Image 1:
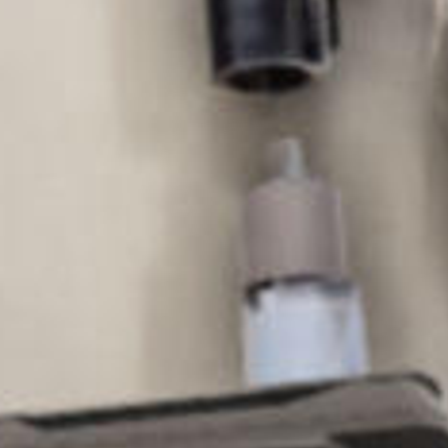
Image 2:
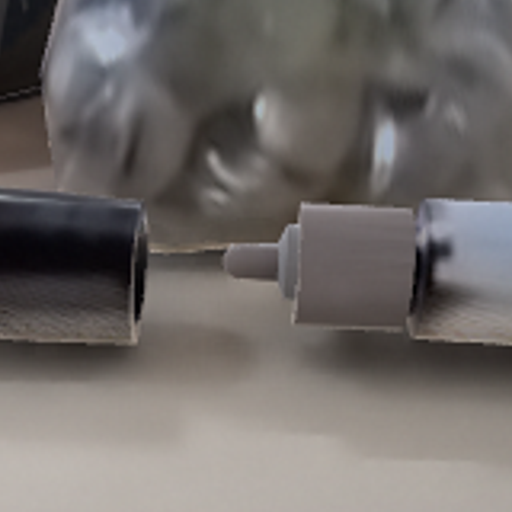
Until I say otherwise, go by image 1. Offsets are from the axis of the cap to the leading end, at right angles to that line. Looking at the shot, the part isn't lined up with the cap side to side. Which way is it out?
Right

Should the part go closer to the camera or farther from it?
Farther

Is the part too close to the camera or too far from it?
Too close
